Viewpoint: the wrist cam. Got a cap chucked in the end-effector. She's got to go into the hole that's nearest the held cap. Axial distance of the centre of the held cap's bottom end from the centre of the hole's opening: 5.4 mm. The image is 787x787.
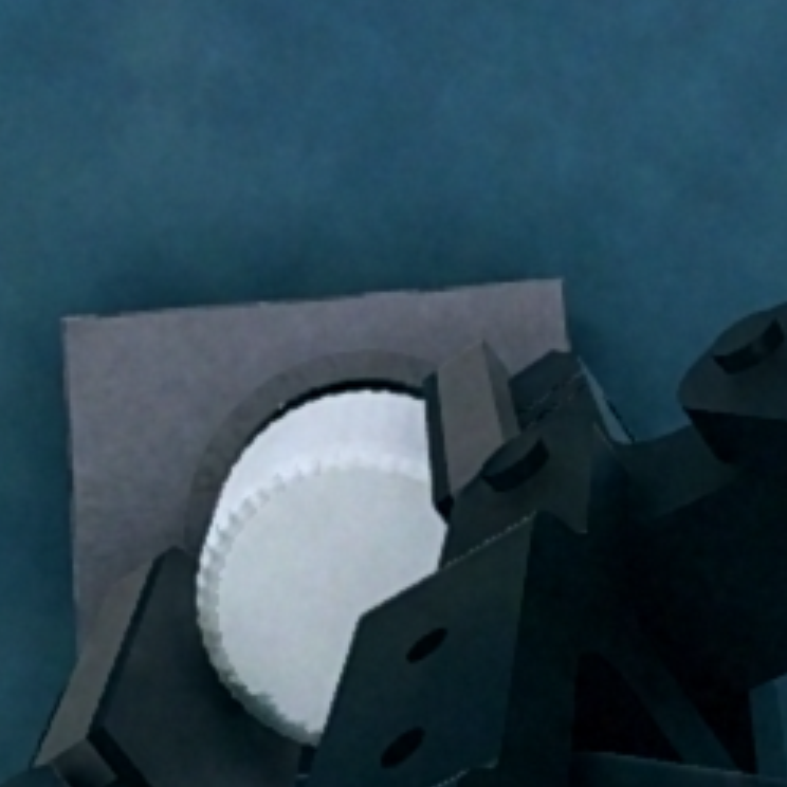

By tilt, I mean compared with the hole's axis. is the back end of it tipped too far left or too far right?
left
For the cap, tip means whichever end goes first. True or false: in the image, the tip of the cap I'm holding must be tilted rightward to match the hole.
False
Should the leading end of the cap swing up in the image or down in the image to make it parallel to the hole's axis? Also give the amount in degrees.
down, 17 degrees
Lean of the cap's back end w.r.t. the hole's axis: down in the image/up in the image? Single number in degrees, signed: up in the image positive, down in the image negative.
-17
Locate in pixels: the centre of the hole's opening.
(366, 529)
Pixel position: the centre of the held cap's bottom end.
(368, 536)
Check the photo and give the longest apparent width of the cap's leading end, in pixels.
305 px
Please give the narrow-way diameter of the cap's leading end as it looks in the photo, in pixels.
289 px
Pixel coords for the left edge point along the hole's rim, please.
(212, 530)
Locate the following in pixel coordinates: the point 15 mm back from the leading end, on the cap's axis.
(361, 596)
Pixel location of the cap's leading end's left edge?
(214, 535)
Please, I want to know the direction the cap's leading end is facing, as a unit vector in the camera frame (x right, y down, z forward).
[-0.07, -0.15, 0.99]
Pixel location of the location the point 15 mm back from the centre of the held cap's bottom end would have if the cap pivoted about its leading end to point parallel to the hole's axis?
(369, 547)
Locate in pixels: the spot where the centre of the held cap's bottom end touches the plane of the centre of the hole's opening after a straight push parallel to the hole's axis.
(367, 533)
